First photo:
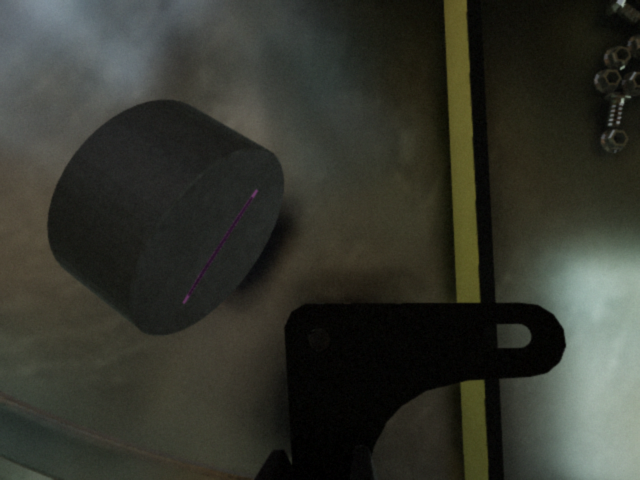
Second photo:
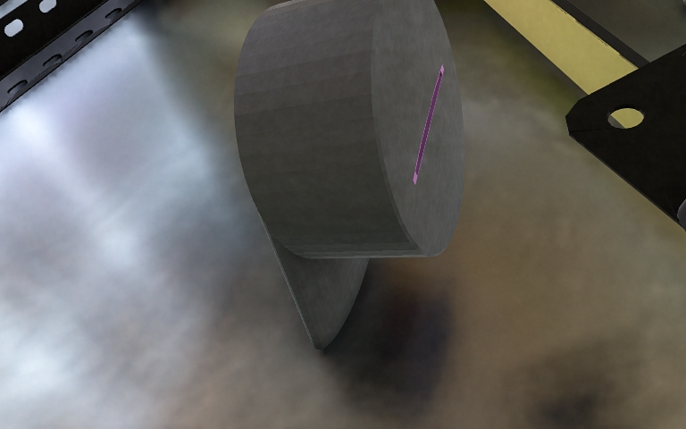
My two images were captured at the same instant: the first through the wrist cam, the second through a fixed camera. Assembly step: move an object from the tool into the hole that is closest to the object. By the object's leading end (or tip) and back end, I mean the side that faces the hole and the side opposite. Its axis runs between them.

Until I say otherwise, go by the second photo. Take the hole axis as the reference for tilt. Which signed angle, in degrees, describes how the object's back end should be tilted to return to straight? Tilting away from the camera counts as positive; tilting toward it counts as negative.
+7°
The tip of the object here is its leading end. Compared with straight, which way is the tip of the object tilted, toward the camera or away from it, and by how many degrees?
Away from the camera, 7°
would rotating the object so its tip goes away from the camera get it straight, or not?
no
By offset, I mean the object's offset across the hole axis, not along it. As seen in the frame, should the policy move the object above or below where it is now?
Above
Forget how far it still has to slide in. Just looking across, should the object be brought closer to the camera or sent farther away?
farther away
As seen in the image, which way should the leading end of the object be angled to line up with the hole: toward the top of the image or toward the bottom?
bottom
